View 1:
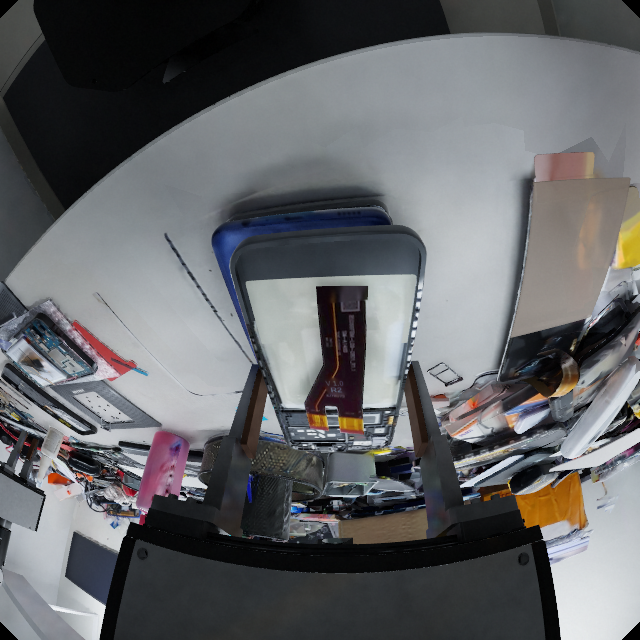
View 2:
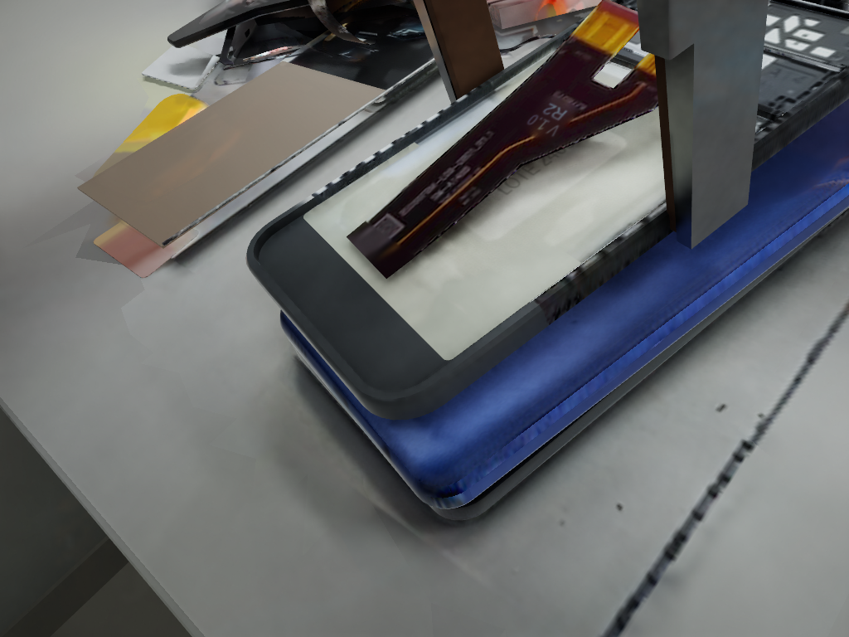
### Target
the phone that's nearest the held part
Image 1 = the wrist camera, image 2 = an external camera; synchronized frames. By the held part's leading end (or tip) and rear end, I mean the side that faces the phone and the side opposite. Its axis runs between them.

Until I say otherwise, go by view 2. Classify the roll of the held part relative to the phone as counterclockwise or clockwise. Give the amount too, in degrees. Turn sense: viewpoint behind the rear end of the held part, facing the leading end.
clockwise, 2 deg
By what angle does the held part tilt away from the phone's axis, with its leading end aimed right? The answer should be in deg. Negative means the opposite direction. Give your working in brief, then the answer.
Leading end at [578, 150]
20 mm back along its center line: [568, 79]
If it were straight, that would be at [572, 76]
The difference has a component of 4.3 px left
At about 4.54 px/mm, that's 4.3 / 4.54 = 0.9 mm
Its rear end leans asin(0.9 / 20) = 3° that way, so its leading end points right
Answer: 3
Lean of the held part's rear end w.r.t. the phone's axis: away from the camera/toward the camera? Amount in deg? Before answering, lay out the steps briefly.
Leading end at [578, 150]
20 mm back along its center line: [568, 79]
If it were straight, that would be at [572, 76]
The difference has a component of 2.6 px toward the camera
At about 2.18 px/mm, that's 2.6 / 2.18 = 1.2 mm
Its rear end leans asin(1.2 / 20) = 3° that way, so its leading end points away from the camera
Answer: toward, 3 deg
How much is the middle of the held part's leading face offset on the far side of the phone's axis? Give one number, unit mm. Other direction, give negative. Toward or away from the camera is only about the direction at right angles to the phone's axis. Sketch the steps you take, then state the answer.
View 2: leading end at [578, 150], phone at [603, 205]
View 1: leading end at [335, 374], phone at [318, 356]
Let g be the gap along the axis, d the offset away from view 2's camera, and s the offset to the right in view 2
s ≈ -5.3 mm
In view 2 it looks 13.9 mm out along the axis: 0.79 g + 0.62 d + 0.01 s = 13.9
In view 1 it looks 9.2 mm across the axis (right is positive): 0.83 d - 0.56 s = 9.2
Solving: g = 11.8 mm, d = 7.5 mm
Answer: 7.5
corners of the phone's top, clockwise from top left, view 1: [205, 234], [392, 215], [378, 418], [282, 421]
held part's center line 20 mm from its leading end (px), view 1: [334, 405]
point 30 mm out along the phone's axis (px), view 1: [316, 403]
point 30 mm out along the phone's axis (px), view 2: [598, 96]
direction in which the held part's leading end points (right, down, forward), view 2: [0.28, 0.63, 0.72]
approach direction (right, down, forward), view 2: [0.22, 0.68, 0.70]
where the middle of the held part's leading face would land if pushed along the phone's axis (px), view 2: [581, 189]
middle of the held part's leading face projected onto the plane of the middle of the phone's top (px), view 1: [334, 356]
